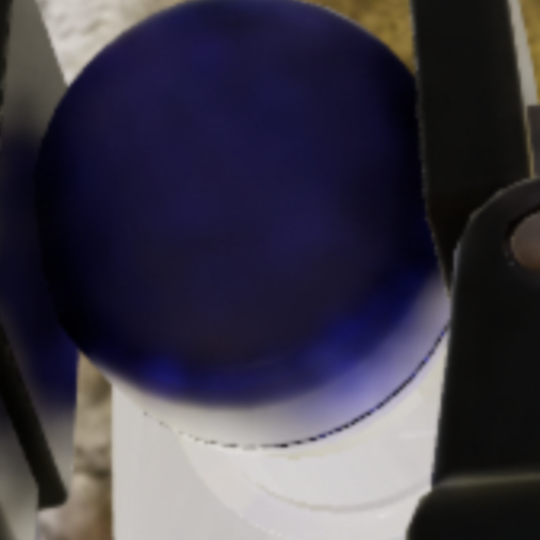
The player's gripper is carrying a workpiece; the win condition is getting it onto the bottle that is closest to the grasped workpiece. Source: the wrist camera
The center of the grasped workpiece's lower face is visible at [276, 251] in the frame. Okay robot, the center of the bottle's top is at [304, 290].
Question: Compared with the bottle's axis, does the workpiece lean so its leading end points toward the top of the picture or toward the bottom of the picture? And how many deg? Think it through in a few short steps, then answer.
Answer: Leading end at [276, 251]
20 mm back along its center line: [224, 183]
If it were straight, that would be at [216, 167]
The difference has a component of 16.0 px toward the bottom of the picture
At about 13.78 px/mm, that's 16.0 / 13.78 = 1.2 mm
Its upper end leans asin(1.2 / 20) = 3° that way, so its leading end points toward the top of the picture
Answer: Up, 3°
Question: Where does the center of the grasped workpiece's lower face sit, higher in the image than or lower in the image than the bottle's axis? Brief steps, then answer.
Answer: Leading end at [276, 251], bottle at [304, 290]
Gap along the axis ≈ 5.0 mm
Pushed straight on, it lands at [289, 270]
Its miss has a component of 20.6 px toward the top of the picture
Scale that way ≈ 12.41 px/mm
Offset = 20.6 / 12.41 = 1.7 mm
Answer: Higher
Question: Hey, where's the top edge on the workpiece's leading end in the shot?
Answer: [280, 60]
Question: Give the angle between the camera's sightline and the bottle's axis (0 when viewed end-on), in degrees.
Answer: 20°
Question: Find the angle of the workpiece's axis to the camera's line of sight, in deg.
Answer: 17°
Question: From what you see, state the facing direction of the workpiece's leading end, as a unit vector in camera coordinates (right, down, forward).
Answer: [0.11, 0.40, 0.91]
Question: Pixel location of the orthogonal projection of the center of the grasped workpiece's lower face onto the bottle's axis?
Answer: [291, 272]
